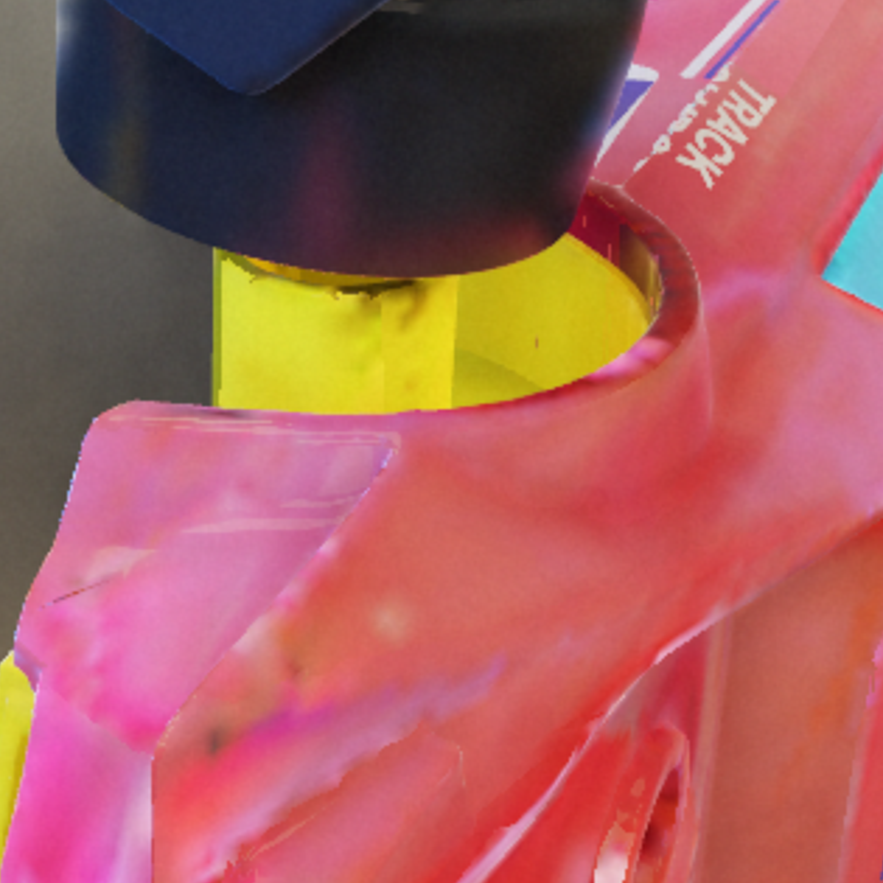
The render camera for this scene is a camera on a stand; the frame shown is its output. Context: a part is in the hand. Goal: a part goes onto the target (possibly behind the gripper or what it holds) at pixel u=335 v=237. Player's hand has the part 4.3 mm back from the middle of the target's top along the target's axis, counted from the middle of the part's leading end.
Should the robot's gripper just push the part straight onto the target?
No. Tilt the part's tail end 8° left, pivoting on its bottom. Move the part 2.2 mm right and 6.7 mm to the near side. Then slide it straight on.
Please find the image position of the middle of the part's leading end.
(311,156)
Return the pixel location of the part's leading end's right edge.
(576,198)
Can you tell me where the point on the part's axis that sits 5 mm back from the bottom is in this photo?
(321,102)
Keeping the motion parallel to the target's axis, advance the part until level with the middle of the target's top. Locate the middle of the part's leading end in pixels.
(310,201)
